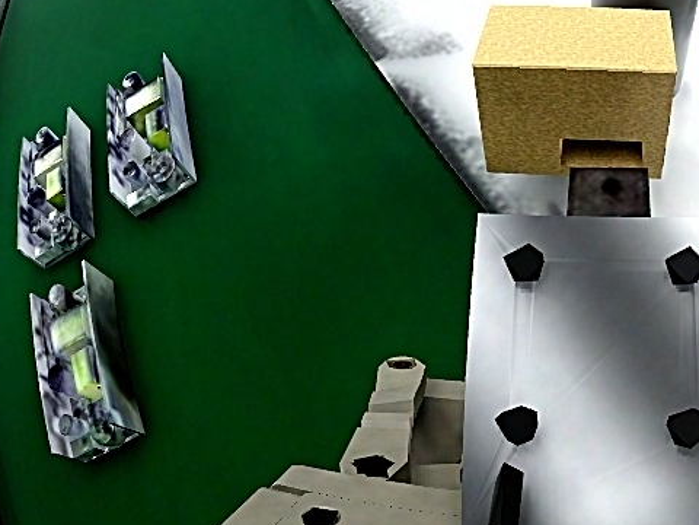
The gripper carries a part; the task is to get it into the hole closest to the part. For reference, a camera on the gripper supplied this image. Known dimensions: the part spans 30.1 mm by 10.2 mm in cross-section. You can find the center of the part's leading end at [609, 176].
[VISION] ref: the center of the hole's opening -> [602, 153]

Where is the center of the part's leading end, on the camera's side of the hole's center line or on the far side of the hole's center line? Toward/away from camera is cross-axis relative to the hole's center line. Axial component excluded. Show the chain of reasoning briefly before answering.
Leading end at [609, 176], hole at [602, 153]
Gap along the axis ≈ 20.7 mm
Pushed straight in, it lands at [609, 139]
Its miss has a component of 14.1 px towards the camera
Scale that way ≈ 1.71 px/mm
Offset = 14.1 / 1.71 = 8.2 mm
Answer: camera's side
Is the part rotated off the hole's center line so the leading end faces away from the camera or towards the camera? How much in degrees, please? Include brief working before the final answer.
If it were straight, the part would be seen about 47° from end-on
It's seen about 47° from end-on
Its back end leans 47 - 47 = 0°
Answer: 0 degrees
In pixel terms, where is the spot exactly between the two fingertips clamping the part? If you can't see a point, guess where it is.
[607, 352]
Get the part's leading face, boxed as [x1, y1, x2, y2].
[570, 167, 648, 185]
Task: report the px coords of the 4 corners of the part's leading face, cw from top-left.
[570, 167], [648, 168], [646, 185], [571, 184]
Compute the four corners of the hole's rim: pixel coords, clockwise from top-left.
[559, 138], [645, 141], [642, 168], [560, 165]
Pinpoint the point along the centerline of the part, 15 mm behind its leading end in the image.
[608, 206]
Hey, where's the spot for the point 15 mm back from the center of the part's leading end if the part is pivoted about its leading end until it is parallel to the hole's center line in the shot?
[608, 206]
